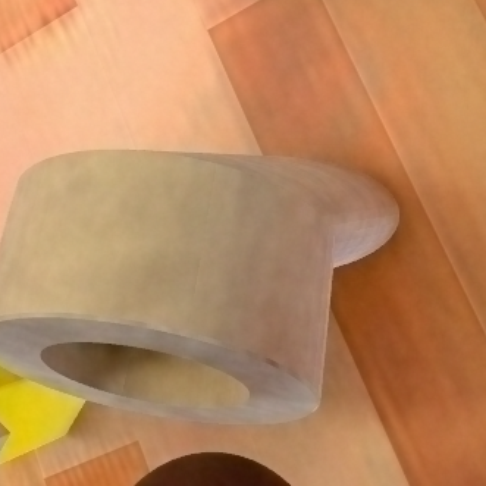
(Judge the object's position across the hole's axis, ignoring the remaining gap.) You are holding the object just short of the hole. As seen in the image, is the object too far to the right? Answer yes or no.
Yes

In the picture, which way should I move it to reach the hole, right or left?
left

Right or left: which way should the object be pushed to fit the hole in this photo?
It should be pushed to the left.

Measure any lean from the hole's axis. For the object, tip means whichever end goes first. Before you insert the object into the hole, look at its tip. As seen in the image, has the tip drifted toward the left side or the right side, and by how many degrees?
The left side, 5 degrees

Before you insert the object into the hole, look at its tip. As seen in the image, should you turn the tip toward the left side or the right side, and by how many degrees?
The right side, 5 degrees

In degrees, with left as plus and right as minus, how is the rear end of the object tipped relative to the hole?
-5°

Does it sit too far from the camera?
No.

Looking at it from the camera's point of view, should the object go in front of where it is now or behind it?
behind

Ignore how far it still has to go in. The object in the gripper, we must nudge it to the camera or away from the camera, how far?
Away from the camera, 5.6 mm.
